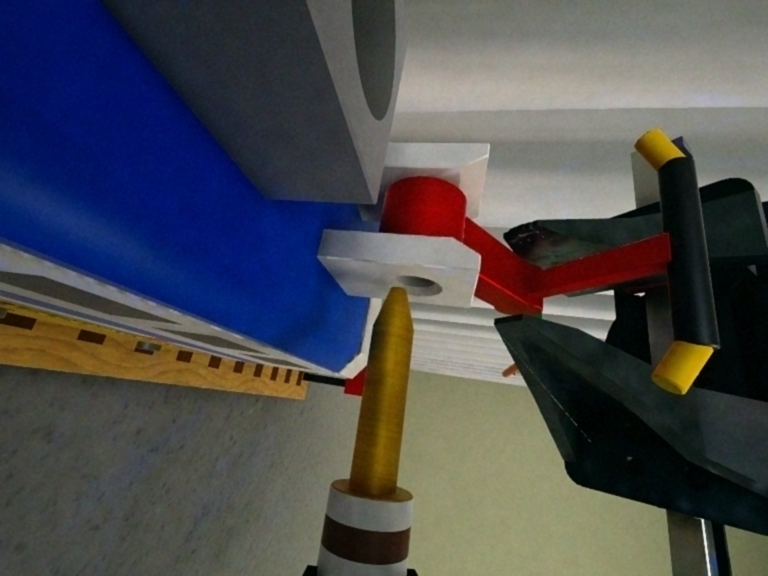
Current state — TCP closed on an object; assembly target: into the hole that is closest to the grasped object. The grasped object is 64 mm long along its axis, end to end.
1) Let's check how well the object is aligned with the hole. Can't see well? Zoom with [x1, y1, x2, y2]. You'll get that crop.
[250, 230, 480, 460]
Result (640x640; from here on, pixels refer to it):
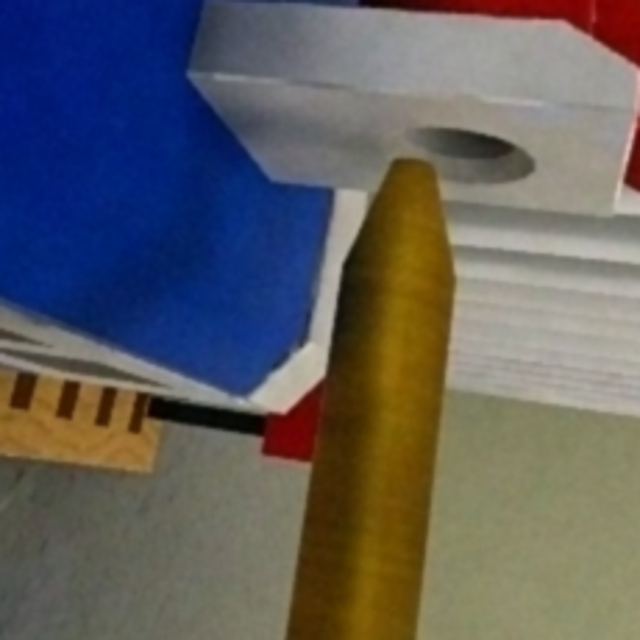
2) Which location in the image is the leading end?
(413, 165)
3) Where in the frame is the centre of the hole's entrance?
(457, 155)
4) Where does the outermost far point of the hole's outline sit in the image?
(452, 177)
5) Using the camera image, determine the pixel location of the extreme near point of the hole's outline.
(463, 131)
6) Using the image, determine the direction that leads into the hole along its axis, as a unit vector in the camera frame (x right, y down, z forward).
[0.18, -0.93, 0.31]
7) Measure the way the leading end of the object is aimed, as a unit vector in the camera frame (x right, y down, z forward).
[0.14, -0.93, 0.33]
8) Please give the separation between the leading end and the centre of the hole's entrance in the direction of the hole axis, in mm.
1.4 mm
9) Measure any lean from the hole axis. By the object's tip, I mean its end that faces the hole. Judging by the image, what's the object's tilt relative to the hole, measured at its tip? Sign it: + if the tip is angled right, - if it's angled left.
-3°
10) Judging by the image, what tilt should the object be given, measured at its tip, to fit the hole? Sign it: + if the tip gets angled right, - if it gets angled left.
3°
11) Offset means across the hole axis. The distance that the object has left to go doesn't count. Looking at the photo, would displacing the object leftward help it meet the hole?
No
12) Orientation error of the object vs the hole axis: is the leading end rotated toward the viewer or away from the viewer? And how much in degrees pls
Away, 1 deg
